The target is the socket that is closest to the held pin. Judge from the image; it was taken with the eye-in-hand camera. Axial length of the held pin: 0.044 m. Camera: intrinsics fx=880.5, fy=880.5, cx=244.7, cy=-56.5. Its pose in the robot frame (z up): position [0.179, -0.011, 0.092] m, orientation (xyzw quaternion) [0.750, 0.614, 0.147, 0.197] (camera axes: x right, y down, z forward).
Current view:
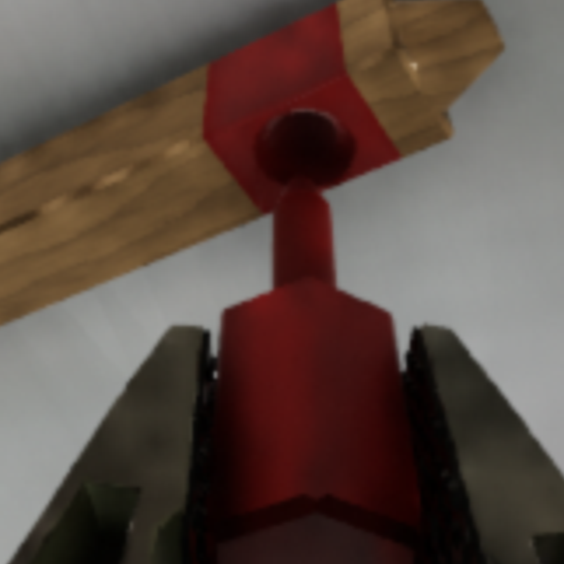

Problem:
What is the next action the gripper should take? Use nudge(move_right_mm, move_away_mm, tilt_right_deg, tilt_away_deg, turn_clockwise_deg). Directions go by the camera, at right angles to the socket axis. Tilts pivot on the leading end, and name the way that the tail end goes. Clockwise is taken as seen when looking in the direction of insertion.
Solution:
nudge(0.6, -3.2, 1, 1, 0)

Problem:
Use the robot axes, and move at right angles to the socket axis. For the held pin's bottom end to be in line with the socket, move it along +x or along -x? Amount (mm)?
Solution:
3 mm -x

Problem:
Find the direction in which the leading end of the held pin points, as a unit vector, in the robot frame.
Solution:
[0.02, 0.01, -1.00]

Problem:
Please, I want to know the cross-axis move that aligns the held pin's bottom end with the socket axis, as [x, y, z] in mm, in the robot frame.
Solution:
[-3.1, 1.1, 0.0]

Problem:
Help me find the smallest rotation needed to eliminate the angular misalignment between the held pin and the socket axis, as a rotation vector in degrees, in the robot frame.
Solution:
[0, 1, 0]

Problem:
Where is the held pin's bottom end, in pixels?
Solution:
(300, 184)

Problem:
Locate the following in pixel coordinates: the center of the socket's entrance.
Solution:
(304, 149)

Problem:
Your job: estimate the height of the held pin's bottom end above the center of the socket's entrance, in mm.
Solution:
3

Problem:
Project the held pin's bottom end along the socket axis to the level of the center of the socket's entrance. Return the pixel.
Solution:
(300, 169)

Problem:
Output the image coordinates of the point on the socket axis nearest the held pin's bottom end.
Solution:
(305, 164)
